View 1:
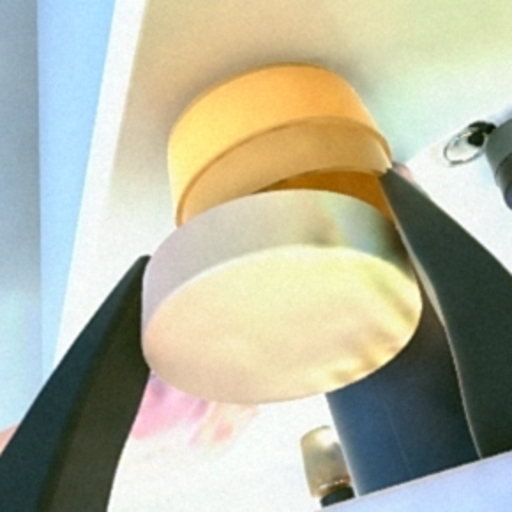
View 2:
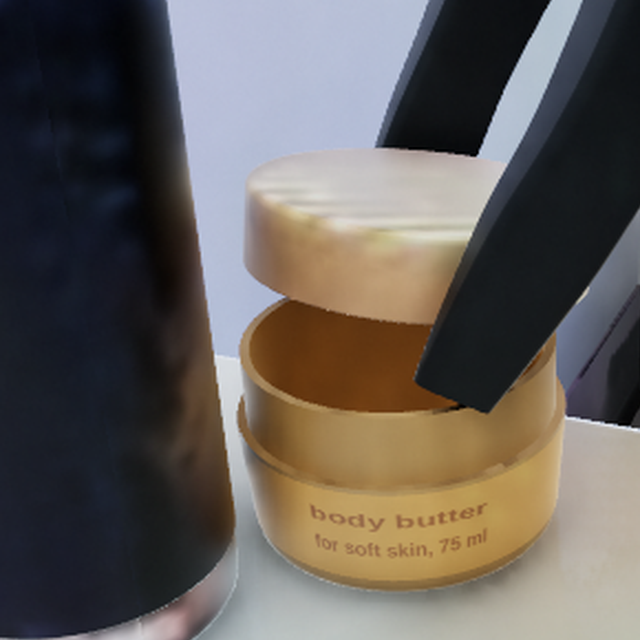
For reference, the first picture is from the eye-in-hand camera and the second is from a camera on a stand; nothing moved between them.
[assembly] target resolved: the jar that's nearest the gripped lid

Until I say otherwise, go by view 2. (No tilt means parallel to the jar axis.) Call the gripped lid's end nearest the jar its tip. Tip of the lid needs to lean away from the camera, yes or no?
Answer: Yes
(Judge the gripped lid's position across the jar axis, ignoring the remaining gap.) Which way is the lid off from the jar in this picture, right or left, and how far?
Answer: Right, 4.8 mm
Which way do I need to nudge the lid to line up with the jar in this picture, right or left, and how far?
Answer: Left, 4.8 mm
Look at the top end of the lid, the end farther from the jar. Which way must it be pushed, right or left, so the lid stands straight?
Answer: Left
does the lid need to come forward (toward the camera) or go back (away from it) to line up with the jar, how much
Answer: forward, 10.7 mm
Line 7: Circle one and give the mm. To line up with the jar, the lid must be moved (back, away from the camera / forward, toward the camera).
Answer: Forward, toward the camera, 10.7 mm
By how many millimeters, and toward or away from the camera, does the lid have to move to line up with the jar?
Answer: 10.7 mm toward the camera.
